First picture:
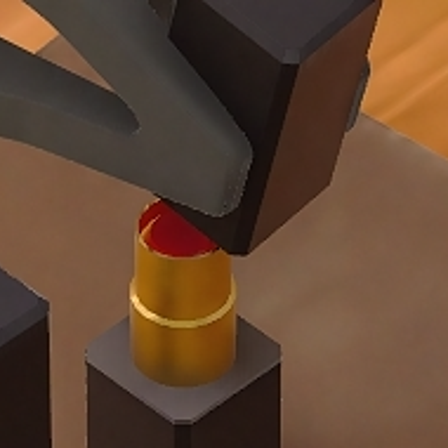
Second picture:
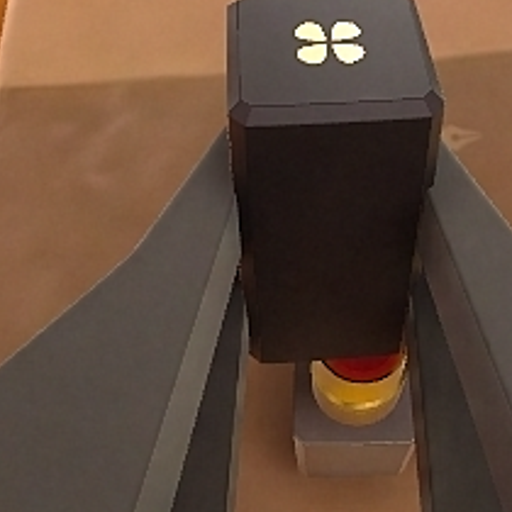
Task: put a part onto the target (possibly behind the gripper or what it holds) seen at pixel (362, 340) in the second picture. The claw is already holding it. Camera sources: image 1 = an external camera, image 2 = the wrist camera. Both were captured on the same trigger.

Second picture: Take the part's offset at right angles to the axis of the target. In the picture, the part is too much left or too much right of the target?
Too much left
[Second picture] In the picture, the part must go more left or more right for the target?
More right
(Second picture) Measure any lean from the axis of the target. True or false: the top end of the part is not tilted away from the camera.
False
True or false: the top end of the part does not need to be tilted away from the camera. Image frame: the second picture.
True
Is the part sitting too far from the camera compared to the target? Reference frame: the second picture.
Yes
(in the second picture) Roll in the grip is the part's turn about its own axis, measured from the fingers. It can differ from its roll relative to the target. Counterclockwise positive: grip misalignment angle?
+5°
